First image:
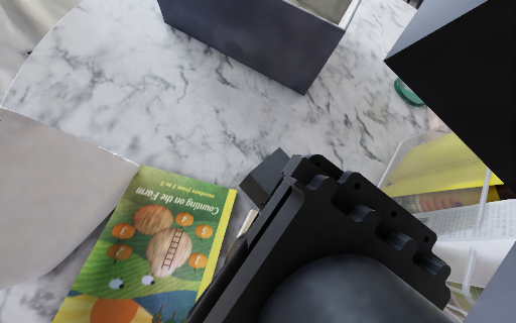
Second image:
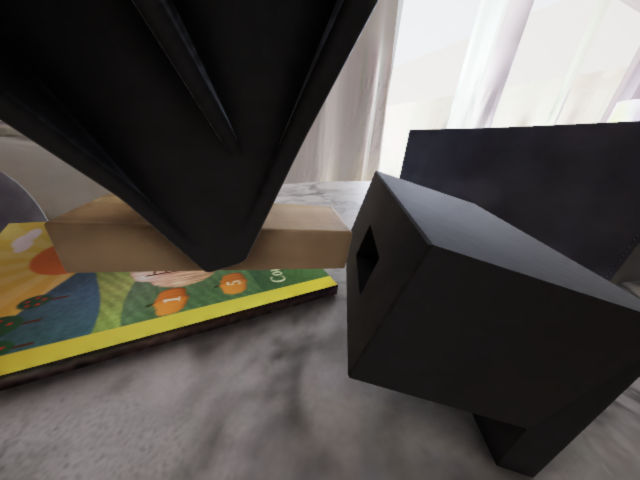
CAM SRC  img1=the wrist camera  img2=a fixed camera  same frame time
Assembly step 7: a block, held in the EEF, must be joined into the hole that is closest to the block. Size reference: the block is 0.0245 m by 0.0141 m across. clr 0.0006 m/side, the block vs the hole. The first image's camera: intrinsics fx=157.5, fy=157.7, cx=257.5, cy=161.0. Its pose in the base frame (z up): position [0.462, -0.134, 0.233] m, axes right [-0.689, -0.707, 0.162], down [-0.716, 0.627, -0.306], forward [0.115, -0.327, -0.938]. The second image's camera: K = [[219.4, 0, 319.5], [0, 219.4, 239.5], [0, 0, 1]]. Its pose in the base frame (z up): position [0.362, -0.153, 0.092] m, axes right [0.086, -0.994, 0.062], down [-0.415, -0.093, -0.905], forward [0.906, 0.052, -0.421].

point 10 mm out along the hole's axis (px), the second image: [339, 248]
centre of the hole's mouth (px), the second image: [365, 256]
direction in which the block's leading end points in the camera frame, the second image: [0.97, 0.02, 0.26]
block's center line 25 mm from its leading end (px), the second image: [270, 233]
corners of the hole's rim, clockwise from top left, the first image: [260, 204], [265, 201], [282, 220], [275, 221]
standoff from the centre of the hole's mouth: 11.1 mm
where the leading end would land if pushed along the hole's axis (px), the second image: [366, 243]
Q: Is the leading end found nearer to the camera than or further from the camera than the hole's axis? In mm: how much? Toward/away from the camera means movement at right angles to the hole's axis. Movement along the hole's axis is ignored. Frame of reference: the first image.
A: nearer, 3.4 mm
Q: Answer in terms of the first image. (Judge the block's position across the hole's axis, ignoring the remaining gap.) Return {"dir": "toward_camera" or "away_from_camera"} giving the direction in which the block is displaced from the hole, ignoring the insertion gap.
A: {"dir": "toward_camera"}
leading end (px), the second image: [338, 234]
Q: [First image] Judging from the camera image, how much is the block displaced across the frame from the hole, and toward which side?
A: 5.1 mm toward the left
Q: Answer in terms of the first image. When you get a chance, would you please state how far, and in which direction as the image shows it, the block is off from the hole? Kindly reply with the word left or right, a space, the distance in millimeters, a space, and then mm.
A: left 5.1 mm
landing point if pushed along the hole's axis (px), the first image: [268, 207]
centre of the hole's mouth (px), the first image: [270, 212]
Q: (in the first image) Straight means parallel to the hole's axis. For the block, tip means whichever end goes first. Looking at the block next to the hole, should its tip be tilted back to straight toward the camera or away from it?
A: Its tip should be tilted back away from the camera.
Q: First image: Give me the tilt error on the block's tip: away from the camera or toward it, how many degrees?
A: Toward the camera, 12.4°
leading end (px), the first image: [261, 215]
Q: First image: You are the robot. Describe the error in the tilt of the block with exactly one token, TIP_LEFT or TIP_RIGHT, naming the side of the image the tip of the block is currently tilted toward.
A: TIP_LEFT
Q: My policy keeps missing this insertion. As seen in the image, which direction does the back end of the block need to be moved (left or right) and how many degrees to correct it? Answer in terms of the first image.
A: Left, 16.3 degrees
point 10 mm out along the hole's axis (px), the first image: [265, 218]
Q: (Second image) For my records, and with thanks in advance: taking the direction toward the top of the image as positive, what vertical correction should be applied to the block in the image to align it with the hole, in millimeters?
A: -4.5 mm
